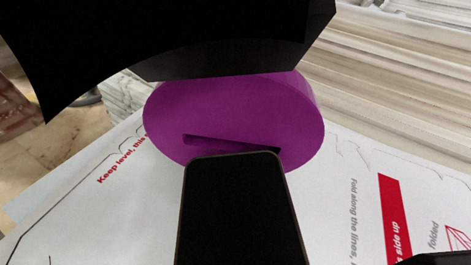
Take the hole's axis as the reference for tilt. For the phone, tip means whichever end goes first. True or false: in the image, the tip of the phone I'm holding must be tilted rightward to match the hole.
True

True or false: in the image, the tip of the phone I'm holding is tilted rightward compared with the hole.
False

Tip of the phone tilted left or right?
Left

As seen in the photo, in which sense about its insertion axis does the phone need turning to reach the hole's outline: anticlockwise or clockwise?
clockwise

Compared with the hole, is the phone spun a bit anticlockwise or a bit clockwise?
anticlockwise

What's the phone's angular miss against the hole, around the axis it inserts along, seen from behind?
10.1 degrees counterclockwise

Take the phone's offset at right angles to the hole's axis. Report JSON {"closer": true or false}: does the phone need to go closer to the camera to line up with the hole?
{"closer": true}

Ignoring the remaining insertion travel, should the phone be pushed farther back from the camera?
No.
